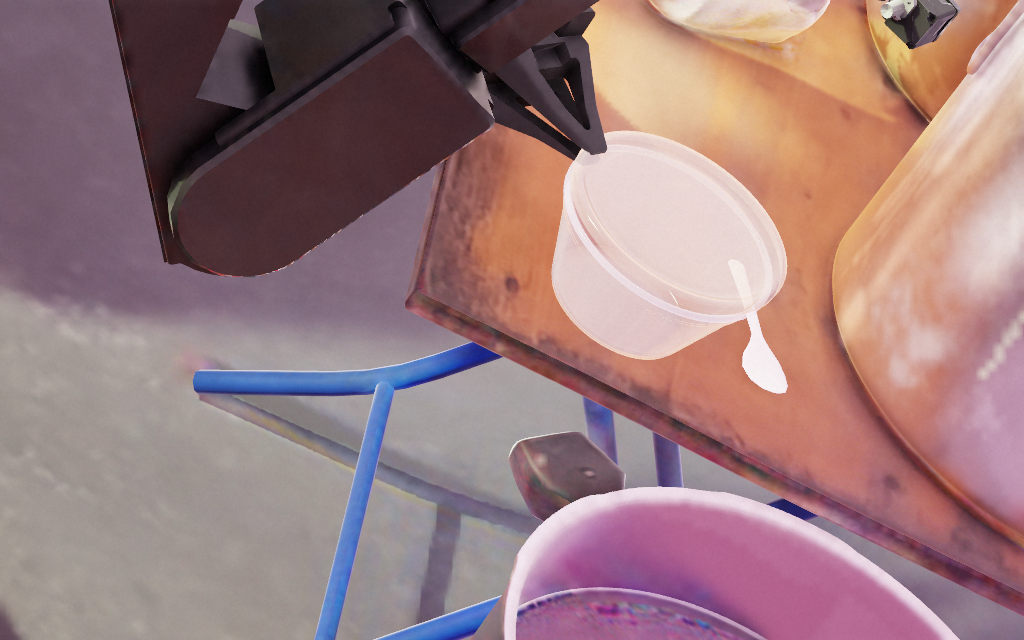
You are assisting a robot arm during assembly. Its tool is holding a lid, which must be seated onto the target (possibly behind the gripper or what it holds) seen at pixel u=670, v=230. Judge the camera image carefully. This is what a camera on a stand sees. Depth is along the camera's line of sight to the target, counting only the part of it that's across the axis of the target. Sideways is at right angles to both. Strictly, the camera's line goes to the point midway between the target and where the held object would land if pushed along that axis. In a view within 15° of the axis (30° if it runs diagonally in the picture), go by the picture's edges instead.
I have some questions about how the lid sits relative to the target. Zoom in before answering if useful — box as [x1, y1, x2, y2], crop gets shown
[480, 50, 840, 410]
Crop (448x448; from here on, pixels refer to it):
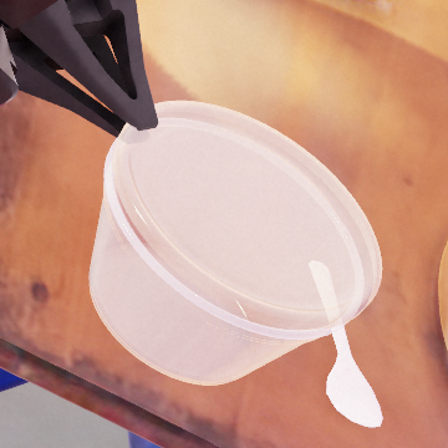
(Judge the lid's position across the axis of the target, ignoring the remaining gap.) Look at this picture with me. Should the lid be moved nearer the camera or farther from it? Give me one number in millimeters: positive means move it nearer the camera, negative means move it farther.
+2.2 mm
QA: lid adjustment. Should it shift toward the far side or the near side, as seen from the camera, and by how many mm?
Near side, 2.2 mm
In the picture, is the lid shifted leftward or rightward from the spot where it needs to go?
It's shifted rightward.
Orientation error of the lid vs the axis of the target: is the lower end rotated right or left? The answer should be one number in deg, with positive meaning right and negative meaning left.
1
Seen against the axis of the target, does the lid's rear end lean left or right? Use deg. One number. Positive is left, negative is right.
1
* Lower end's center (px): x=244, y=218
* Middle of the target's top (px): x=237, y=224
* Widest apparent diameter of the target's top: 296 px
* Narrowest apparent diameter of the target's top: 163 px
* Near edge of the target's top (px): x=187, y=292
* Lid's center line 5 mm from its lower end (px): x=249, y=211
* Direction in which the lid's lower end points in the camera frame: [-0.46, 0.67, 0.58]
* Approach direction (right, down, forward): [-0.47, 0.66, 0.59]
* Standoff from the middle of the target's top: 3.3 mm
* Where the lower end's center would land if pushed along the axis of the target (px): x=240, y=223
